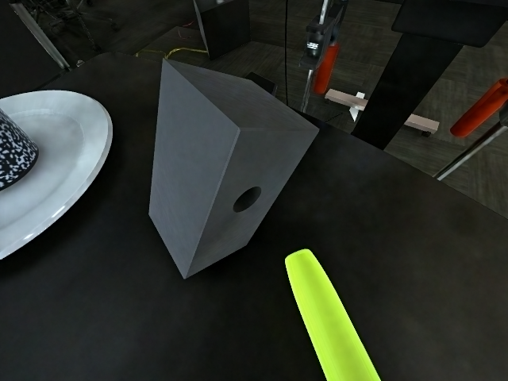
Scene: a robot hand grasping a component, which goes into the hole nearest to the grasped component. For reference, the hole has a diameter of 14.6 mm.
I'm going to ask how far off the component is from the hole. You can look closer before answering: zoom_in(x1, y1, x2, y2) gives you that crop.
zoom_in(130, 100, 410, 380)
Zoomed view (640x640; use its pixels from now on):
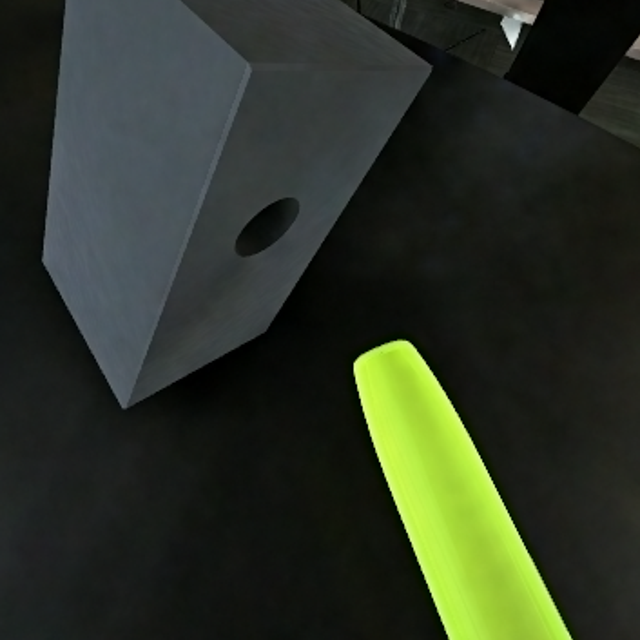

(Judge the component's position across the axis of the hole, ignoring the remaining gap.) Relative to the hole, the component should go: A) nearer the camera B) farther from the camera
B

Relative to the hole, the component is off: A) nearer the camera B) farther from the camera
A

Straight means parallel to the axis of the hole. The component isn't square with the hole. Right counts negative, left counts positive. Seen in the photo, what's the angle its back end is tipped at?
18°

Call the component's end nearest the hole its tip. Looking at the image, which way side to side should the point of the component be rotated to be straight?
Left
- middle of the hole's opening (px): (268, 228)
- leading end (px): (379, 350)
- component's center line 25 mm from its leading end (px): (470, 555)
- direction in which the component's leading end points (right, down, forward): [-0.33, -0.81, 0.48]
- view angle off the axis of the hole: 66 degrees
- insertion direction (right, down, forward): [-0.61, -0.67, 0.42]
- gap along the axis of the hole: 28.2 mm
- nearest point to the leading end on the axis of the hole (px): (378, 354)
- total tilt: 19 degrees
